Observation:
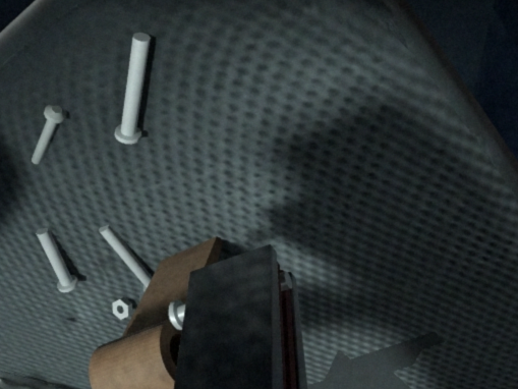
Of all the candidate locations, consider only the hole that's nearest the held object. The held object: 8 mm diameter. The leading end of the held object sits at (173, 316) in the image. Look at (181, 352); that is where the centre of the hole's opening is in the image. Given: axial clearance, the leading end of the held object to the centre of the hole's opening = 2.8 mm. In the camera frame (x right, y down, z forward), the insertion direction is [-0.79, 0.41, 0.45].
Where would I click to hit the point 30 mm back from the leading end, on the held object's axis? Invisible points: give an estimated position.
(270, 285)
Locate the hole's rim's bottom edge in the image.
(187, 370)
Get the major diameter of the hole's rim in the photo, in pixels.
38 px
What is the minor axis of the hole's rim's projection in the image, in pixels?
21 px
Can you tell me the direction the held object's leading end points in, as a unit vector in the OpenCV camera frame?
[-0.86, 0.36, 0.37]
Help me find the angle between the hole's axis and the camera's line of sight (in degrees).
54.7 degrees
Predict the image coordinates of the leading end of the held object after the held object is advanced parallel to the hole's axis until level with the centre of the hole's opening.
(165, 319)
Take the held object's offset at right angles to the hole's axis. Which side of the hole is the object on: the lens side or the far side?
the lens side
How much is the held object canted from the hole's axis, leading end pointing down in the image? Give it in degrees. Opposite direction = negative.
-2.6
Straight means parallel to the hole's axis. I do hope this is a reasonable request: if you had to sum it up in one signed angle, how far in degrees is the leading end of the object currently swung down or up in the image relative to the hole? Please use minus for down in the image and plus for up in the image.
+2.6°
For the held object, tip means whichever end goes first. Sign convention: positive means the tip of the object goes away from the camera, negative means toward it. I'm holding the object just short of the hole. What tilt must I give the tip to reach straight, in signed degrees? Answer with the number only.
6.3
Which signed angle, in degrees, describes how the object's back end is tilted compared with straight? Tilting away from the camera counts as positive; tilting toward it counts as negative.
+6.3°
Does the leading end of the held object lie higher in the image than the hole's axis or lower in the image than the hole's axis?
Higher
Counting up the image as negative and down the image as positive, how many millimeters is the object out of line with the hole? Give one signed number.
-9.8 mm
